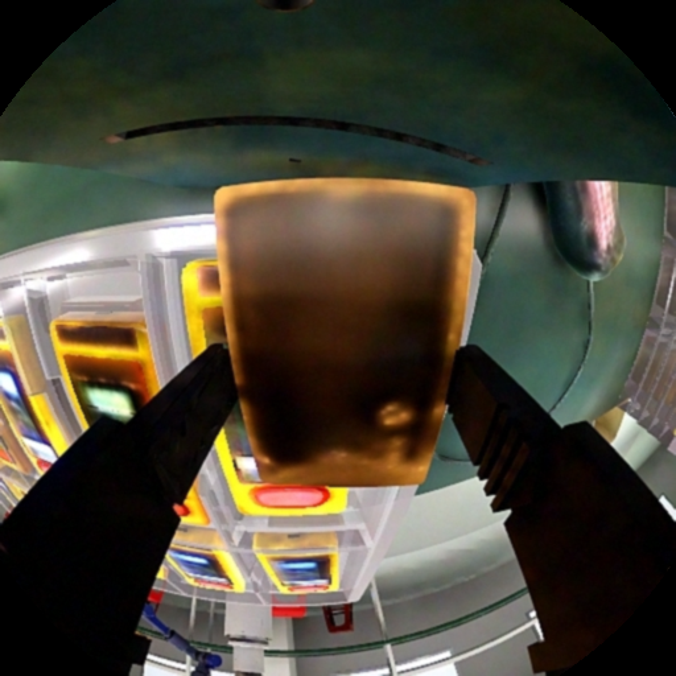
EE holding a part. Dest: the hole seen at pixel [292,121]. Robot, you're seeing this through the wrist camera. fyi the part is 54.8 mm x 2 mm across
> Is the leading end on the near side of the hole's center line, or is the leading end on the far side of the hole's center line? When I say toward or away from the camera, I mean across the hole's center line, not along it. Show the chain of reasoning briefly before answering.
Leading end at (345,178), hole at (292,121)
Gap along the axis ≈ 4.9 mm
Pushed straight in, it lands at (347,156)
Its miss has a component of 28.9 px to the far side
Scale that way ≈ 1.68 px/mm
Offset = 28.9 / 1.68 = 17.2 mm
Answer: Far side
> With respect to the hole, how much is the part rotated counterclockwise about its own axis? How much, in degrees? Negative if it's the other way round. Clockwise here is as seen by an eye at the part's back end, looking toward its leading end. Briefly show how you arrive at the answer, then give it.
Across its leading end, its midline runs from (216,188) to (473,190)
Matched to the hole, that would run from (209,186) to (464,191)
So it's rolled about 9° counterclockwise
Answer: 9
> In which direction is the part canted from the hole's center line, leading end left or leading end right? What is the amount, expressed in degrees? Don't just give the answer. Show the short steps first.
Leading end at (345,178)
50 mm back along its center line: (343,395)
If it were straight, that would be at (322,396)
The difference has a component of 21.1 px right
At about 4.0 px/mm, that's 21.1 / 4.0 = 5.3 mm
Its back end leans asin(5.3 / 50) = 6° that way, so its leading end points left
Answer: 6° left
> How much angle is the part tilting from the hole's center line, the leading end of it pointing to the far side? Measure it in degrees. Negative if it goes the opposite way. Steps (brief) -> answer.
If it were straight, the part would be seen about 79° from end-on
It's seen about 80° from end-on
Its back end leans 80 - 79 = 1° to the far side, so its leading end points to the near side
Answer: -1
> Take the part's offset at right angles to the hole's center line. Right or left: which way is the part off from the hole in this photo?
It's off to the right.
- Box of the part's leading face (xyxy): [214, 188, 475, 190]
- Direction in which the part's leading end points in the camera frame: [0.00, -0.92, -0.39]
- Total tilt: 6°
